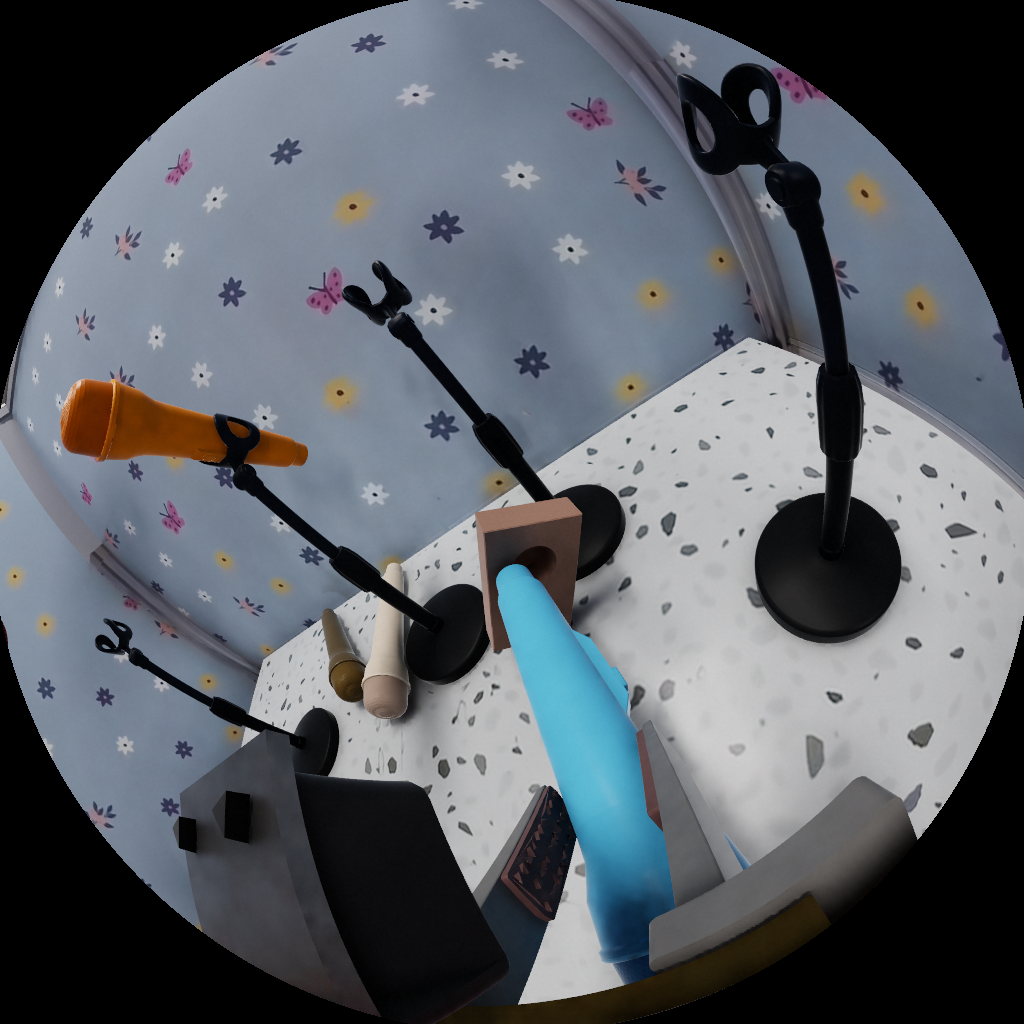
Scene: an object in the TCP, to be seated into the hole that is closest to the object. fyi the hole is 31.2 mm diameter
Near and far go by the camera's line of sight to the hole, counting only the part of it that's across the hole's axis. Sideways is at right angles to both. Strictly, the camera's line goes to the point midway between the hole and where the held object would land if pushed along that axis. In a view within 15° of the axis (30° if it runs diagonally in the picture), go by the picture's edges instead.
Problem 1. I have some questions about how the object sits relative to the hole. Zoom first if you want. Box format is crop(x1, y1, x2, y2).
crop(370, 500, 620, 750)
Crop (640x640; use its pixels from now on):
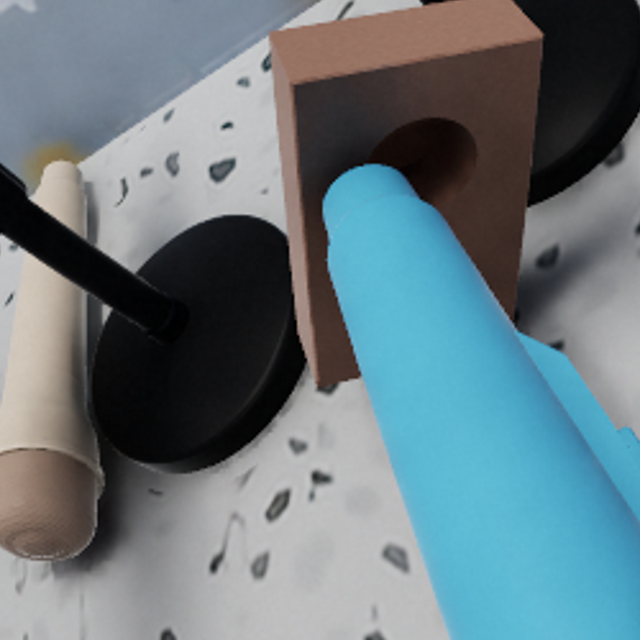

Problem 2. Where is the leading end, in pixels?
(366, 201)

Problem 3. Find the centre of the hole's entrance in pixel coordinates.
(421, 168)

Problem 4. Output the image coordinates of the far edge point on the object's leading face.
(384, 233)

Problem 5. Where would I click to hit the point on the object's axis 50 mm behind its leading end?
(425, 326)

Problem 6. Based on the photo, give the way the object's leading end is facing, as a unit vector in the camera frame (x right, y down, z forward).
[-0.24, -0.35, 0.90]

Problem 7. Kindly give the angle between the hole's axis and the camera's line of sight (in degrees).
43 degrees

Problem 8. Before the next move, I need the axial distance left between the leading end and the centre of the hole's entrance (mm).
6.0 mm

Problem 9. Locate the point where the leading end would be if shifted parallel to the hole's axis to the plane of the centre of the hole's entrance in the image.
(359, 187)

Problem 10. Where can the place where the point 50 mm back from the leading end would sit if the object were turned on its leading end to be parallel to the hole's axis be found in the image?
(436, 347)

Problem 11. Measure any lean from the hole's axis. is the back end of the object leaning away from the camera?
no
